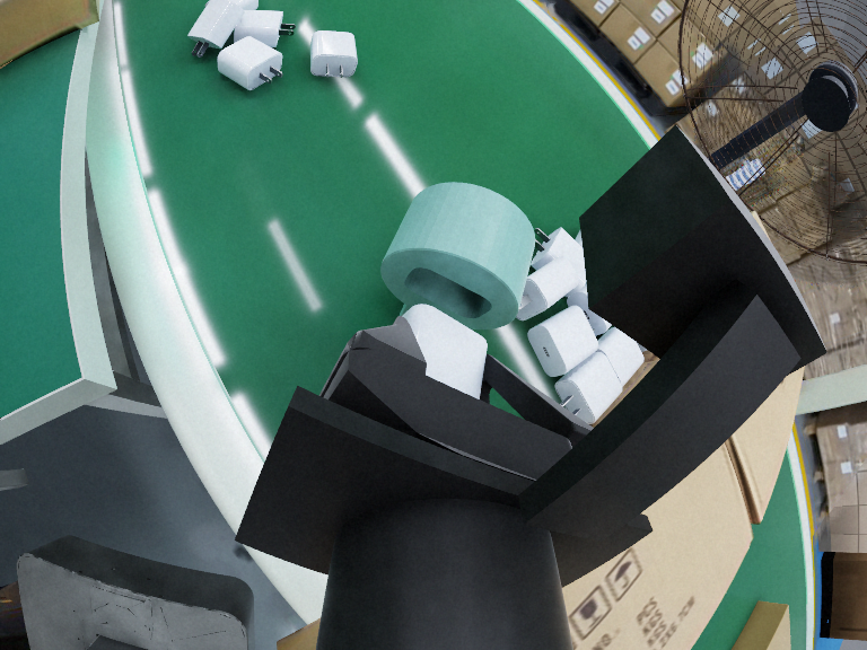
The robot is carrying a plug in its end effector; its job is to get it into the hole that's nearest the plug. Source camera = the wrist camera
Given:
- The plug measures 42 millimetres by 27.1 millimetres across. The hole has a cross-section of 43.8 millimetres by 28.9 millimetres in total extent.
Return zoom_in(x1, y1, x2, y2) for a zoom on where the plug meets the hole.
zoom_in(310, 230, 530, 450)
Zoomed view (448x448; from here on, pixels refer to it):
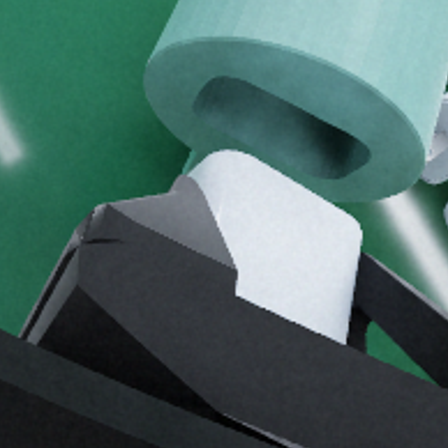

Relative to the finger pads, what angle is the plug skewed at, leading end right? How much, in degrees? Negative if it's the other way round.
0

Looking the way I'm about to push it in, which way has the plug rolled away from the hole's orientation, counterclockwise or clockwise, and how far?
Clockwise, 7°.

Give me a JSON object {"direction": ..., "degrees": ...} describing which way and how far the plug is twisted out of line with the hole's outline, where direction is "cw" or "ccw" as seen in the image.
{"direction": "cw", "degrees": 7}

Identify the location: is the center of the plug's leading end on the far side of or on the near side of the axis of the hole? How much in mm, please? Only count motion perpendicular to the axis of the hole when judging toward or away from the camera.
near side, 2.0 mm

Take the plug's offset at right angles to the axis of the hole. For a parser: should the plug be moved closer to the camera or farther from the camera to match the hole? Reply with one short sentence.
It should be moved farther from the camera.

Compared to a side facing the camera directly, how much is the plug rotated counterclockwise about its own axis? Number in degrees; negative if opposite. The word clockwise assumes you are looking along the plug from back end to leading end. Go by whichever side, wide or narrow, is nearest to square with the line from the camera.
-26

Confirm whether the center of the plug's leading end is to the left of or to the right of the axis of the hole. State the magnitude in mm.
right, 4.2 mm

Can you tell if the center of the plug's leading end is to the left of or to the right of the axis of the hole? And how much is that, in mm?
right, 4.2 mm

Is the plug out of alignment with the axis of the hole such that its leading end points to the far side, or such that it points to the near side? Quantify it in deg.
far side, 16 degrees

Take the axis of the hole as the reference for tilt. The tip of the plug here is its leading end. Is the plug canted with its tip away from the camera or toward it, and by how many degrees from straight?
Tip away from the camera, 16°

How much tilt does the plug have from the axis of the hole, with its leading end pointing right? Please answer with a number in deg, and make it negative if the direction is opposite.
-5

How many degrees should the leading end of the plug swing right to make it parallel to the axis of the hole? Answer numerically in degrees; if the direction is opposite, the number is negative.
5

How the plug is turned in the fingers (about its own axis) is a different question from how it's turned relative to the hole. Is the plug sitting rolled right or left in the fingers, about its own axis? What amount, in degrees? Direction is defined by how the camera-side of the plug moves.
right, 5 degrees
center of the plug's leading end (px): [269, 211]
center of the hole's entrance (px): [279, 131]
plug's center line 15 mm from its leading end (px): [257, 263]
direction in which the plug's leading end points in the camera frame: [0.20, -0.75, 0.63]
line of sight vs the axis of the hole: 63 degrees
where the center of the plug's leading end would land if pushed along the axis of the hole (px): [297, 133]
